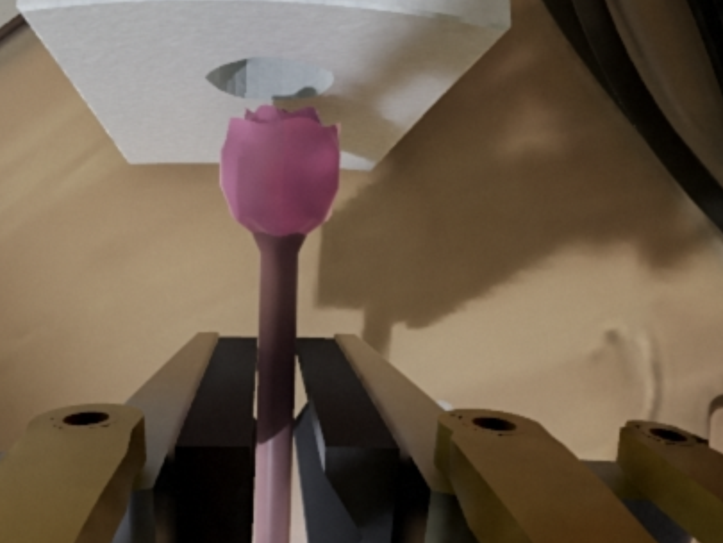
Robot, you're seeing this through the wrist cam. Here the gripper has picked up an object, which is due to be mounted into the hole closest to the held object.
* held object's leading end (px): (282, 107)
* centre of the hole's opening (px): (270, 80)
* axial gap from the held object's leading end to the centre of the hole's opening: 4 mm
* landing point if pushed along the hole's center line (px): (283, 84)
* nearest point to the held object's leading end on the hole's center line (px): (269, 103)

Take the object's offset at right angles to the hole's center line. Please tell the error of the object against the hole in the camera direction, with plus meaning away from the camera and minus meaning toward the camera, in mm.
+2 mm

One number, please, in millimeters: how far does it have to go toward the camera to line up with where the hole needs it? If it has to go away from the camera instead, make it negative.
+2 mm

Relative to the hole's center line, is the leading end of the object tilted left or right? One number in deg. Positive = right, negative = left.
-1

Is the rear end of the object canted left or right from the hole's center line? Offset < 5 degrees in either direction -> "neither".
neither

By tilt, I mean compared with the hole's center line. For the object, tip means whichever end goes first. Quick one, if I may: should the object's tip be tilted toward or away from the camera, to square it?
Away

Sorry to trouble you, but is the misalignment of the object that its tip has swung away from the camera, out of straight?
No
